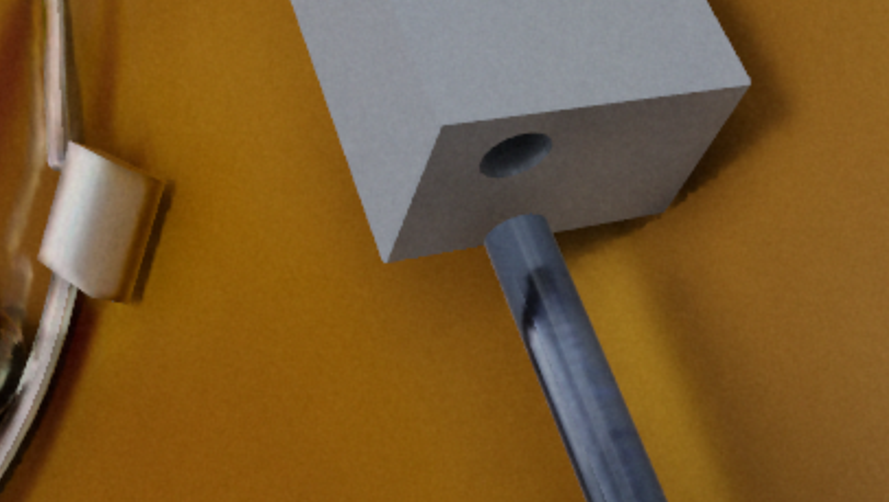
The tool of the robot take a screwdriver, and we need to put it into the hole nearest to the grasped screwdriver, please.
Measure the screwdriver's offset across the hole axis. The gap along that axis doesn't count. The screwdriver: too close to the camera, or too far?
Too close
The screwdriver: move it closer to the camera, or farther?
Farther
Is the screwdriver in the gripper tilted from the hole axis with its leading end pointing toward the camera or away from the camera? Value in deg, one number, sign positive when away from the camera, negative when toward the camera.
0
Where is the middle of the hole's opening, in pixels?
(516, 155)
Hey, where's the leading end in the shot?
(515, 232)
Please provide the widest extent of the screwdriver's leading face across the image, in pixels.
67 px
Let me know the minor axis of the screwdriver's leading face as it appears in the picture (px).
29 px
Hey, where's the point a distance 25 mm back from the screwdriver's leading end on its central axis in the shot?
(605, 448)
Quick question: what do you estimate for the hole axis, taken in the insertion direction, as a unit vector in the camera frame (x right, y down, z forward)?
[-0.37, -0.80, 0.47]
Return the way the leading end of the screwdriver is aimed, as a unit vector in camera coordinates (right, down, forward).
[-0.37, -0.80, 0.48]
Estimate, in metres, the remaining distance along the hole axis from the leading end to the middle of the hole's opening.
0.0098 m
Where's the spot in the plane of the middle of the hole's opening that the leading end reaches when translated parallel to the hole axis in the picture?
(484, 157)
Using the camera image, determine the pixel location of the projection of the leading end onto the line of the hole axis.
(547, 229)
